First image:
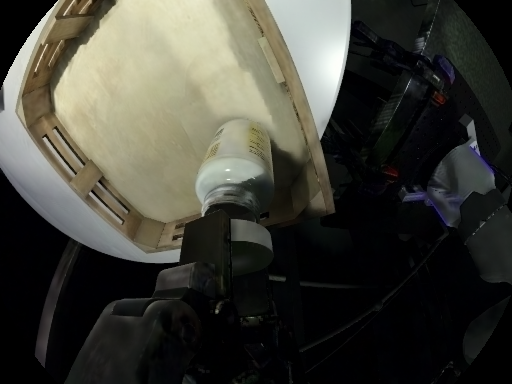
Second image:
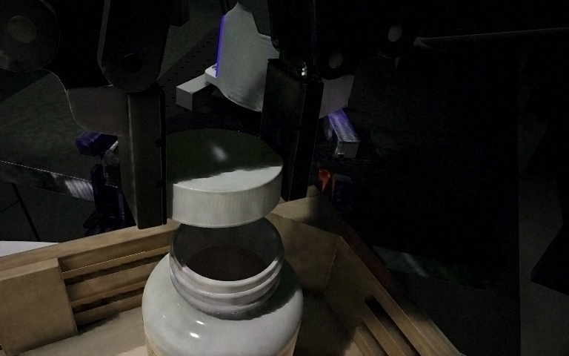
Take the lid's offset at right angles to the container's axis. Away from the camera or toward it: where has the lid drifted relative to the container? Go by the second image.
Away from it
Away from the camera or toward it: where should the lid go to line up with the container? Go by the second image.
Toward it
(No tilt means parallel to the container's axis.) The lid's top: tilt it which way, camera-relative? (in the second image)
Toward the camera.
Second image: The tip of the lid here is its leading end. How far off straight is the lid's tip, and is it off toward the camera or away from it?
7°, toward the camera
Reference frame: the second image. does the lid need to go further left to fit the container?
no
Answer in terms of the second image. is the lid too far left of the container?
yes
